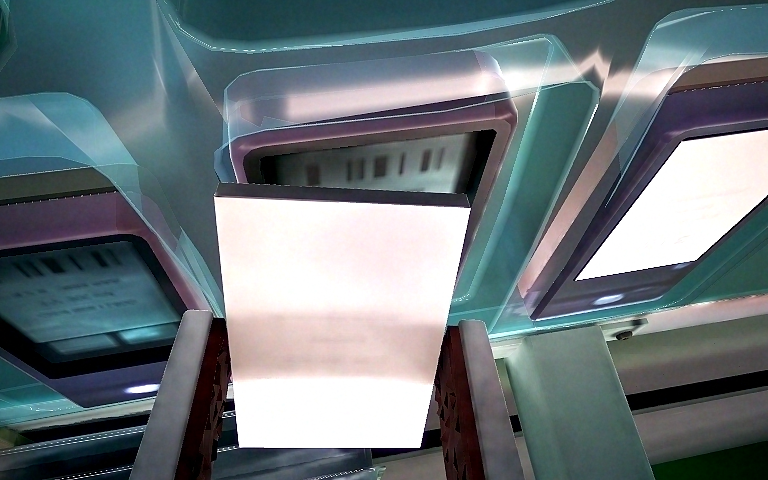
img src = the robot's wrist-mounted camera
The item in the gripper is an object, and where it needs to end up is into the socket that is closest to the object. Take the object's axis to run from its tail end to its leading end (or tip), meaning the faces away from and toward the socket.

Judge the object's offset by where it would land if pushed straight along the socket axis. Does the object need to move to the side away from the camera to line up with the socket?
Yes

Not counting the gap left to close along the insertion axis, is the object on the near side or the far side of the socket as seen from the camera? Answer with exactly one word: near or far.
near

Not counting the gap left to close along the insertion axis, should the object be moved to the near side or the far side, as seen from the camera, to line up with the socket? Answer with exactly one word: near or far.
far

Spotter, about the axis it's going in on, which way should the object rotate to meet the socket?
Counterclockwise

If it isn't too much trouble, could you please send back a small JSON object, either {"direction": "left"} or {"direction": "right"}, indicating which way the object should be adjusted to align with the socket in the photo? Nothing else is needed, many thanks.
{"direction": "right"}

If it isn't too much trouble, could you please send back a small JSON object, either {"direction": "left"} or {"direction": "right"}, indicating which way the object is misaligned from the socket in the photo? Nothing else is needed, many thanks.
{"direction": "left"}

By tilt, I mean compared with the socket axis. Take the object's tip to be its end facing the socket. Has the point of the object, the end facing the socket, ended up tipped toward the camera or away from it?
Away from it

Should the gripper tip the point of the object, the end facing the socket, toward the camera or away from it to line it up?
Toward the camera

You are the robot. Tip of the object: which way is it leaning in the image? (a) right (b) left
a
